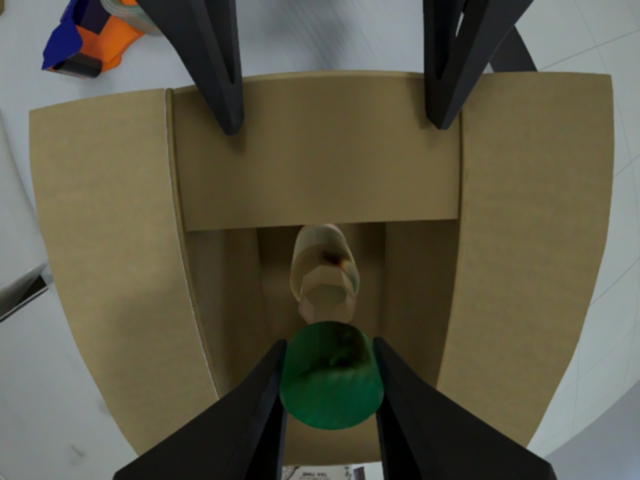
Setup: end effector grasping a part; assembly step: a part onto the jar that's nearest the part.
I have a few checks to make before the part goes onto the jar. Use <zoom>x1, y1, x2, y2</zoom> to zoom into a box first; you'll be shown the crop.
<zoom>190, 230, 380, 420</zoom>
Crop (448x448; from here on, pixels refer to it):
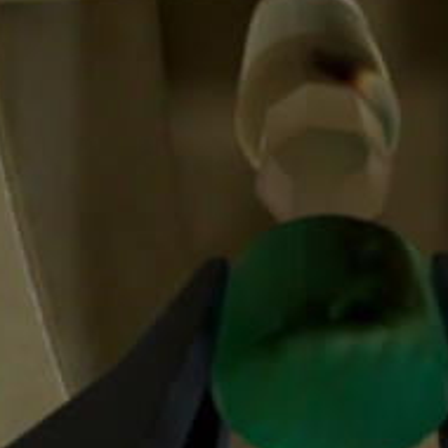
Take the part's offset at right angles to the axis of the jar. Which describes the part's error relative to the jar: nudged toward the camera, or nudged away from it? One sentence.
It's nudged away from the camera.
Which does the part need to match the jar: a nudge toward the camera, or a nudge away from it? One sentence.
It needs a nudge toward the camera.
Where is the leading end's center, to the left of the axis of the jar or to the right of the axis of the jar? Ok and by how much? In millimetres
Left, 0.3 mm
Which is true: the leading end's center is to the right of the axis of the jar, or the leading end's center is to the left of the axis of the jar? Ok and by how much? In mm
Left, 0.3 mm
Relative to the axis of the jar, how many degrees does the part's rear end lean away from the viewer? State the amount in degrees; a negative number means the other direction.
-3
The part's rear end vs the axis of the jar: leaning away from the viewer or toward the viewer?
Toward
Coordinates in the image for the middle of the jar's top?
(323,181)
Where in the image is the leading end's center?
(329,301)
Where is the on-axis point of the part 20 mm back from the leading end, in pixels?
(331,387)
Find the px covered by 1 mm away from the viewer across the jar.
4.5
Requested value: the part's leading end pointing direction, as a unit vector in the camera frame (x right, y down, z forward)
[0.02, -0.23, 0.97]
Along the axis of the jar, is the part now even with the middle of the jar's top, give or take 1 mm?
No
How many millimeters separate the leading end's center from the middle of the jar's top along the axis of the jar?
33.0 mm
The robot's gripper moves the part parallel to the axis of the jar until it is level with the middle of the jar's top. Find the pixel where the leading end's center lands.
(323,195)
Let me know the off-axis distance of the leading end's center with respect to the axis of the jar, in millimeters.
3.2 mm
